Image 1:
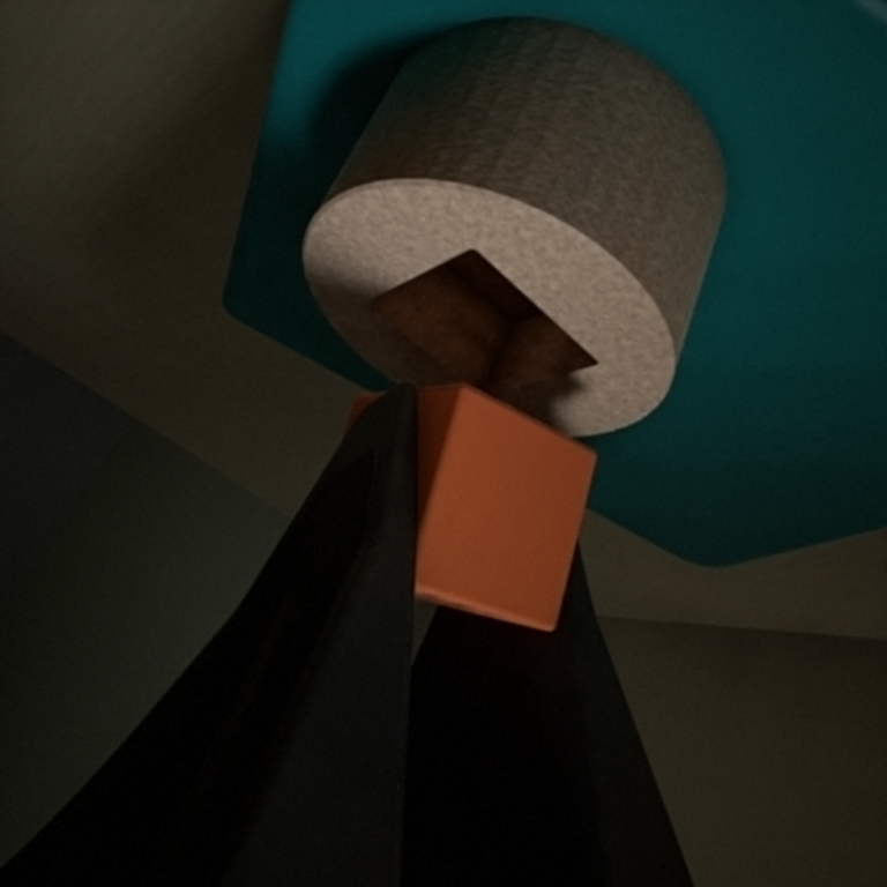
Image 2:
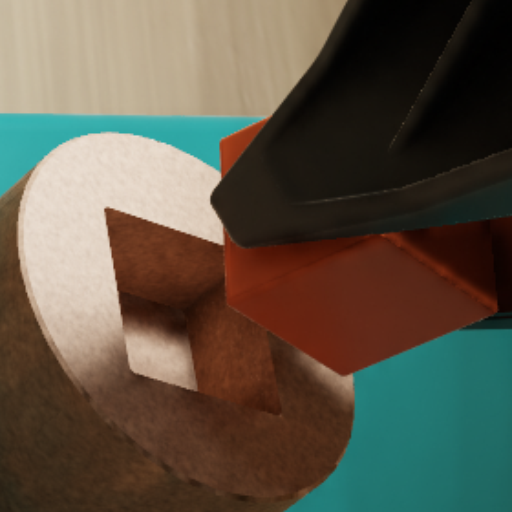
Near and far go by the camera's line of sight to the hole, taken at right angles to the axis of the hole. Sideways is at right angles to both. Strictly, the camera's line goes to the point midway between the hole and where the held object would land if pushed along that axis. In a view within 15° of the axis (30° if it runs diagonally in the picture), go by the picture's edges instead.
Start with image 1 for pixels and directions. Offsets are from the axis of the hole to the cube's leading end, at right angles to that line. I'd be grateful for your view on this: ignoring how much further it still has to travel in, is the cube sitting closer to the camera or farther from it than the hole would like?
farther
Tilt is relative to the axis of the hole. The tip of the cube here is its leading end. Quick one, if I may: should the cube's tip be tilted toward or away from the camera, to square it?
Away
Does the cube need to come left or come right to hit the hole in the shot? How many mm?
Left, 5.2 mm
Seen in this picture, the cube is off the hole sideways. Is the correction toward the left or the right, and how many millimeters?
Toward the left, 5.2 mm
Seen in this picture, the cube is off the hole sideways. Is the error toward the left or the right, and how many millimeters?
Toward the right, 5.2 mm
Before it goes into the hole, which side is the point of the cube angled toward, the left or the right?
It's angled toward the left.
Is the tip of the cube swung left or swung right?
It's swung left.
